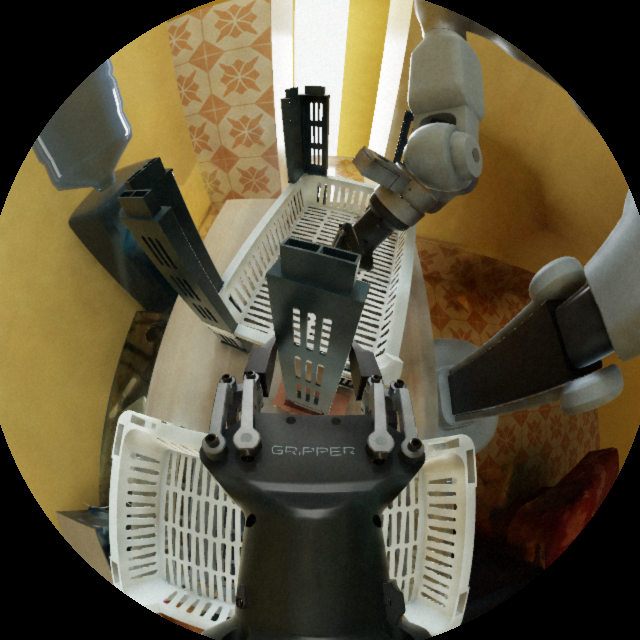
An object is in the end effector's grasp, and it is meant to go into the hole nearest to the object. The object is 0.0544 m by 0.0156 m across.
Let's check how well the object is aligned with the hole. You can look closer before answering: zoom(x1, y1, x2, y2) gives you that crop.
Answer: zoom(240, 330, 370, 460)
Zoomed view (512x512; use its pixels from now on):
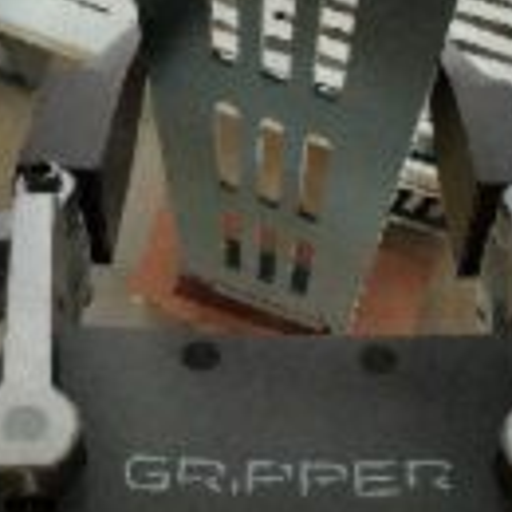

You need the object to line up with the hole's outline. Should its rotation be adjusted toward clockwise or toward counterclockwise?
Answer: It should be adjusted toward counterclockwise.

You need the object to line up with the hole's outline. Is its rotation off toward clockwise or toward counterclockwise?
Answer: It's off toward clockwise.

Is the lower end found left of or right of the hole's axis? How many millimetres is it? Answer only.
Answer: Right, 5 mm

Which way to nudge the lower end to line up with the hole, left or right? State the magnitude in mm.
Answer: Left, 5 mm

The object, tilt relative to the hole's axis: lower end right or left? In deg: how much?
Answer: Left, 2°

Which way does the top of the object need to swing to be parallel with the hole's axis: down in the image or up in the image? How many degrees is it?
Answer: Down, 12°

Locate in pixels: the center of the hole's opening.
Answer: (257, 299)

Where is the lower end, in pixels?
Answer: (271, 299)

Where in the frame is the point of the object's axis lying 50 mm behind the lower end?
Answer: (275, 246)

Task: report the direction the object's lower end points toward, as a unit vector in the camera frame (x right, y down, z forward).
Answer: [-0.06, 0.63, 0.78]

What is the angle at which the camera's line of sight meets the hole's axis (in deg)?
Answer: 6°

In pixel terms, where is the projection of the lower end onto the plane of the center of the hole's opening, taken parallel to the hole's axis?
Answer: (271, 300)
